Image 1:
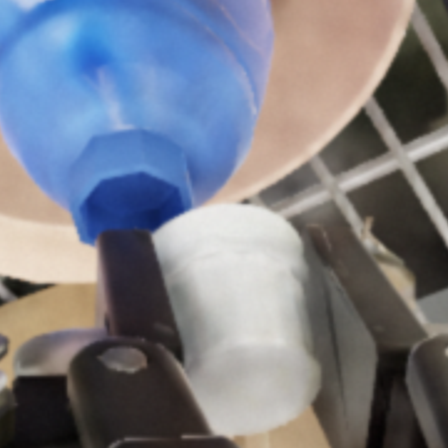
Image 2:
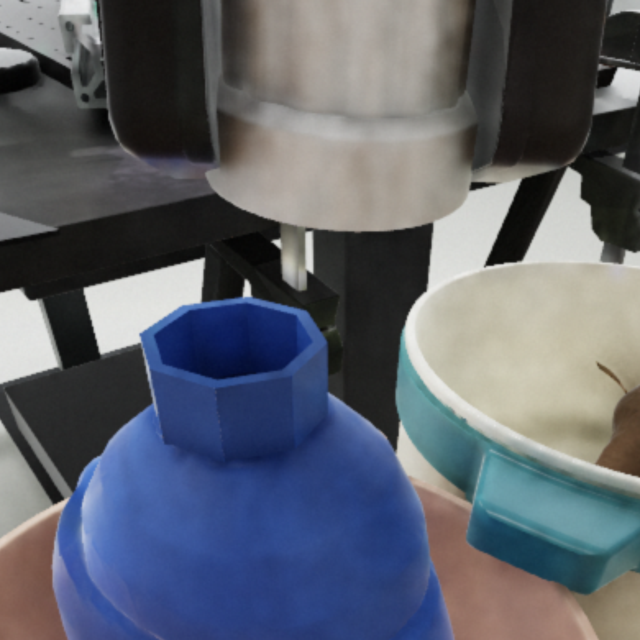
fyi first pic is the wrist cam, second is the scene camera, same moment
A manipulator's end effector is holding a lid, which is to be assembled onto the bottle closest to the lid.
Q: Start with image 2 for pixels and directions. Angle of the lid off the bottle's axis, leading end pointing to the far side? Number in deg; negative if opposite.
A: +1
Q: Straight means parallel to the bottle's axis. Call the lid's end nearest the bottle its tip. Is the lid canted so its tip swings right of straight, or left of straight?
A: Left
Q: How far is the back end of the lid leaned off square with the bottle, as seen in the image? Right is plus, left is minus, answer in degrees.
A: 4°
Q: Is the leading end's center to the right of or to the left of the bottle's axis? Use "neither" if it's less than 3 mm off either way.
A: right
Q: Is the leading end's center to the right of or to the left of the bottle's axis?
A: right
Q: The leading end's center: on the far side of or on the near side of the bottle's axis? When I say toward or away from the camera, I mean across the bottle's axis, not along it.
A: far side
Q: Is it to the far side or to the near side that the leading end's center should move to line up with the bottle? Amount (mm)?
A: 2.4 mm to the near side
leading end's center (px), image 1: [216, 264]
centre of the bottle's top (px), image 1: [132, 212]
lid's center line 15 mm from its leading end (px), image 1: [235, 344]
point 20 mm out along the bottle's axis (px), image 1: [140, 307]
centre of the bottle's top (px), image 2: [233, 336]
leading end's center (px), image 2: [337, 180]
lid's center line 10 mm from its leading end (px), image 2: [345, 49]
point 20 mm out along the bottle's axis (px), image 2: [208, 113]
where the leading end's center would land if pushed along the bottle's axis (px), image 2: [337, 322]
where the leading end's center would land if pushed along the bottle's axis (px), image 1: [206, 199]
